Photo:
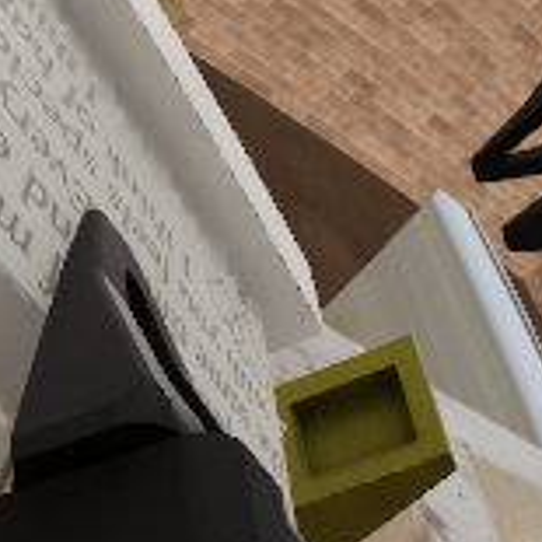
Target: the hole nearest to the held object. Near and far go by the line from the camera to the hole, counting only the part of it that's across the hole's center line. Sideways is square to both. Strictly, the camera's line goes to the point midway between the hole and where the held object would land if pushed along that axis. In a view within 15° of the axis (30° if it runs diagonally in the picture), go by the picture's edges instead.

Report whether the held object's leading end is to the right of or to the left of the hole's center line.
left
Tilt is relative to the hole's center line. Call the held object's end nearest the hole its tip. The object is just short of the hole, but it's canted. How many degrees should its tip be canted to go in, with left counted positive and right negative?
-2°
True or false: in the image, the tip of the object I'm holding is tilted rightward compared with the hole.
False
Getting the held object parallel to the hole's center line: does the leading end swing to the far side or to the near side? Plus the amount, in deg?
far side, 3°
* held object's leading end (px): x=259, y=322
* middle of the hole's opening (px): x=350, y=421
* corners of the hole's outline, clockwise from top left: x=288, y=404, x=395, y=363, x=418, y=439, x=303, y=481
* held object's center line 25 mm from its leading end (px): x=231, y=279
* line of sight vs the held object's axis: 46°
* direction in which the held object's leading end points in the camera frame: [0.48, 0.62, 0.62]
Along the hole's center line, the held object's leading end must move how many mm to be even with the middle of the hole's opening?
Unclear at this size: probably 54 to 94 mm. A closer look would settle it.
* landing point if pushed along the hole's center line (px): x=334, y=427
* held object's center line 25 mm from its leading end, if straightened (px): x=230, y=282
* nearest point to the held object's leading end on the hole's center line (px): x=278, y=315
